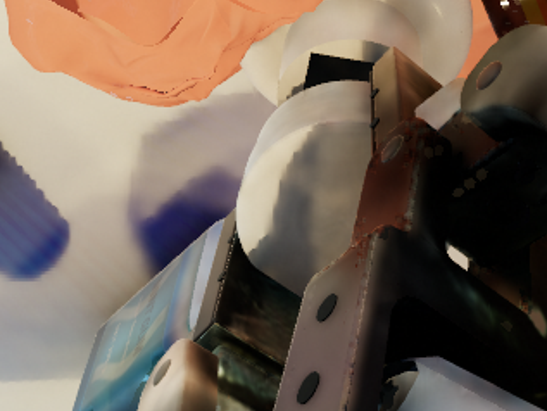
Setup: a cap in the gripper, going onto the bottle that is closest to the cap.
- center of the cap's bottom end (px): (349, 168)
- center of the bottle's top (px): (352, 101)
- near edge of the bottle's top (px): (353, 39)
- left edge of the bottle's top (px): (275, 99)
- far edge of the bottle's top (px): (351, 156)
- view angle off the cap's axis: 29 deg
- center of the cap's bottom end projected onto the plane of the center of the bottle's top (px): (350, 127)

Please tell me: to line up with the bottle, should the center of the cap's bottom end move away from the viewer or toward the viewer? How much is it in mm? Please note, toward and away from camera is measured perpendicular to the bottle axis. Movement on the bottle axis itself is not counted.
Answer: 7.2 mm toward

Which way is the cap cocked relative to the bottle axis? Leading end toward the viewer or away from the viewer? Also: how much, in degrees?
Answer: 15 deg away

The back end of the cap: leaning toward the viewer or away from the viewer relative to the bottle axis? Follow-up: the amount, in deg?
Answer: 15 deg toward
